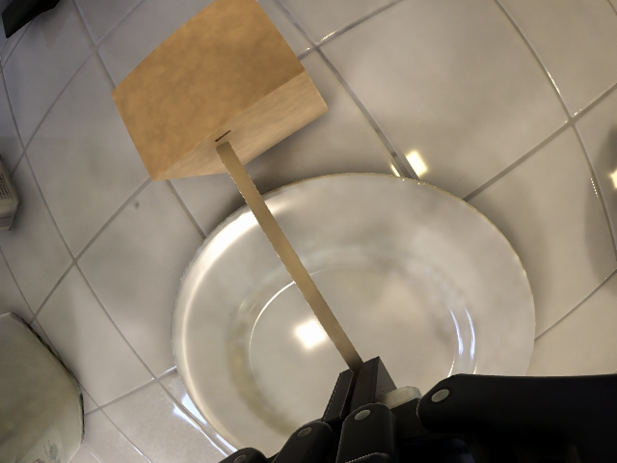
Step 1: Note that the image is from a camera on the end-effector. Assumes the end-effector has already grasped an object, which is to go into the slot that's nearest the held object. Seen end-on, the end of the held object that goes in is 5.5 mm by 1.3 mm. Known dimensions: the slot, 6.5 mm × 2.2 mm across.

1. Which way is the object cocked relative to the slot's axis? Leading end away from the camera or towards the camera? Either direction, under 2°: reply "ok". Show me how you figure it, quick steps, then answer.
Leading end at (221, 144)
50 mm back along its center line: (296, 271)
If it were straight, that would be at (296, 269)
The difference has a component of 3.2 px towards the camera
At about 0.57 px/mm, that's 3.2 / 0.57 = 5.6 mm
Its back end leans asin(5.6 / 50) = 6° that way, so its leading end points away from the camera
=> Away

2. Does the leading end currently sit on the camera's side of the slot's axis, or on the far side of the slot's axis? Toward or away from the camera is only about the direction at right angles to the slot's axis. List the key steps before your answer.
Leading end at (221, 144), slot at (222, 136)
Gap along the axis ≈ 0.9 mm
Pushed straight in, it lands at (220, 142)
Its miss has a component of 4.3 px away from the camera
Scale that way ≈ 0.83 px/mm
Offset = 4.3 / 0.83 = 5.2 mm
=> Far side
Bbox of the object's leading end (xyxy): [214, 140, 228, 149]
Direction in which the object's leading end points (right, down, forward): [-0.52, -0.86, 0.01]
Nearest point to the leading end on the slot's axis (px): (224, 138)
